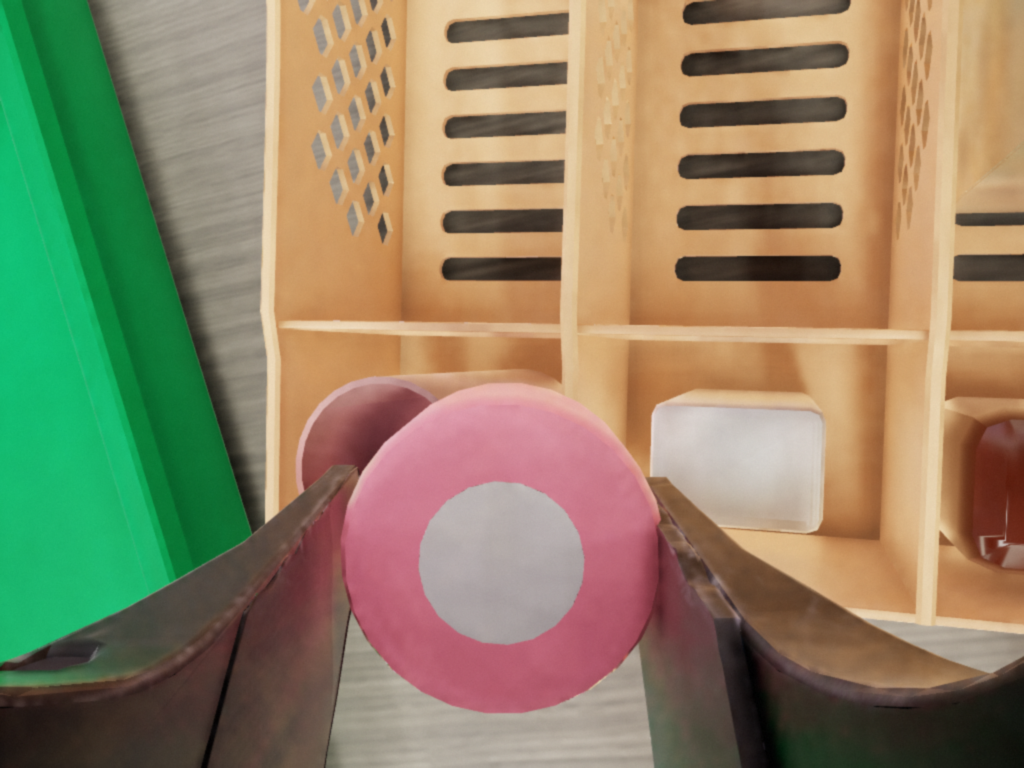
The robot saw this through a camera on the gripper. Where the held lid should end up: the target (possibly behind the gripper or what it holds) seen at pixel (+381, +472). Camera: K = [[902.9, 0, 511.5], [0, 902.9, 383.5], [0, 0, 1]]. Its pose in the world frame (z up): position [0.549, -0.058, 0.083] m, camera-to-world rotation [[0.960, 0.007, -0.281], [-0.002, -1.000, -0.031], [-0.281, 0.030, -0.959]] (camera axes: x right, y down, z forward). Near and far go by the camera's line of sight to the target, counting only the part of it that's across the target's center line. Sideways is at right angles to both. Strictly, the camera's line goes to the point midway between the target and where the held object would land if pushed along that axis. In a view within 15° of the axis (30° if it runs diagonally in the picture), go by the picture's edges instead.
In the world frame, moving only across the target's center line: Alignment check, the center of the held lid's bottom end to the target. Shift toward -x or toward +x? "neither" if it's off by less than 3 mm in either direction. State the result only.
-x
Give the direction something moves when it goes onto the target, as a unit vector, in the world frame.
[0.00, 0.00, -1.00]
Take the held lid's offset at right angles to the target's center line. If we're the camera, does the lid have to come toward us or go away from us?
away from us
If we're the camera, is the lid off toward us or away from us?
toward us
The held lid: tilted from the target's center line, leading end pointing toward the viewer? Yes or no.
no
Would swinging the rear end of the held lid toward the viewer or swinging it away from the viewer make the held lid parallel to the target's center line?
away
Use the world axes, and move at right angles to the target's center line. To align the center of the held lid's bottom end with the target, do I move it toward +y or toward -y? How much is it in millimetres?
+y, 1.4 mm
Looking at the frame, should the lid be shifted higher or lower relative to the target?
Higher
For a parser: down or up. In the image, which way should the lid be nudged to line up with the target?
up
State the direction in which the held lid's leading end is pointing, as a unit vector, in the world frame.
[-0.26, 0.04, -0.97]
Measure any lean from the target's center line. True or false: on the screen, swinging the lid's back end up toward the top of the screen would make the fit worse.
False
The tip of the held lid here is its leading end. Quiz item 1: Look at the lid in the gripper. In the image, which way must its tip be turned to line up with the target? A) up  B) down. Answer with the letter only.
B
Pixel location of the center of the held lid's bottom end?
[506, 521]
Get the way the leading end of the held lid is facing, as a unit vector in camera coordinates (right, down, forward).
[0.02, -0.07, 1.00]
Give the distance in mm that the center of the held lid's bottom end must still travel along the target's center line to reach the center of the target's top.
40.0 mm
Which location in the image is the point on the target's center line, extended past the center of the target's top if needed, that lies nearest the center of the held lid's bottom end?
[283, 501]
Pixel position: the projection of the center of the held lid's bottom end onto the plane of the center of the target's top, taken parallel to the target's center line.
[563, 486]
